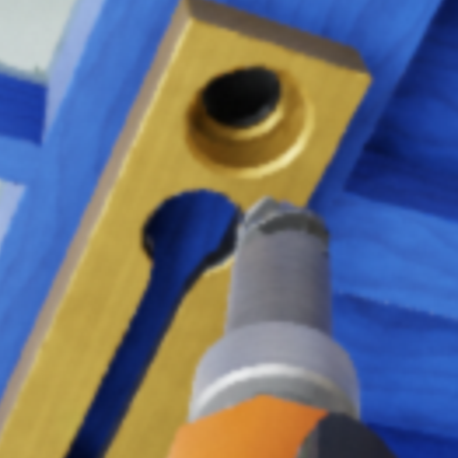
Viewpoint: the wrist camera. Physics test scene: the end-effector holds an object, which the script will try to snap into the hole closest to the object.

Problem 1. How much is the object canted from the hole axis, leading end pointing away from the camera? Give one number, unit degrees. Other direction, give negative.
5
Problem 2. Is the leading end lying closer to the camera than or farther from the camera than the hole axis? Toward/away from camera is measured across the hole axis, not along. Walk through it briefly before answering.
Leading end at [284, 206], hole at [249, 121]
Gap along the axis ≈ 18.4 mm
Pushed straight in, it lands at [263, 132]
Its miss has a component of 14.3 px farther from the camera
Scale that way ≈ 5.6 px/mm
Offset = 14.3 / 5.6 = 2.6 mm
=> farther
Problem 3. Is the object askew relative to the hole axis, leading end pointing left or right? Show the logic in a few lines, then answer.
Leading end at [284, 206]
30 mm back along its center line: [277, 375]
If it were straight, that would be at [334, 380]
The difference has a component of 54.3 px left
At about 9.58 px/mm, that's 54.3 / 9.58 = 5.7 mm
Its tail end leans asin(5.7 / 30) = 11° that way, so its leading end points right
=> right
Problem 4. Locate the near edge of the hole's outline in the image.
[235, 71]
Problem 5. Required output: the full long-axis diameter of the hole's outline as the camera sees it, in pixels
120 px
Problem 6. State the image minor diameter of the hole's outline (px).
100 px
